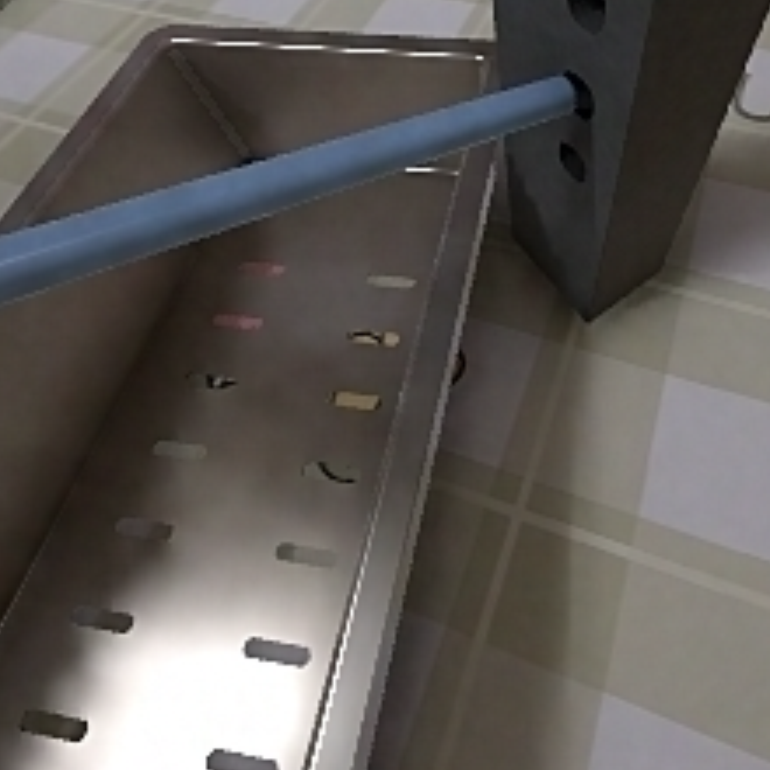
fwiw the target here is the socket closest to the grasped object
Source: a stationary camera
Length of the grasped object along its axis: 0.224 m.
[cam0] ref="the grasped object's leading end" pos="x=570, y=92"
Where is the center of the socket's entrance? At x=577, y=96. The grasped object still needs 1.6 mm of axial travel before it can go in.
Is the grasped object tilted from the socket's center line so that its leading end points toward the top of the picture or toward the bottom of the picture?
Down

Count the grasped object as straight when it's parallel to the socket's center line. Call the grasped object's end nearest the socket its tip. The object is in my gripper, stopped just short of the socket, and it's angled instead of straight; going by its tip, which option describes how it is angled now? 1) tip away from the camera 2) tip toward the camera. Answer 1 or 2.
2
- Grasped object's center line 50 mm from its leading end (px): x=200, y=208
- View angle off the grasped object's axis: 64°
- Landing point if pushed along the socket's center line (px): x=579, y=87
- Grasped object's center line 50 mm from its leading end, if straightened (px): x=238, y=282
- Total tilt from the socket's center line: 11°
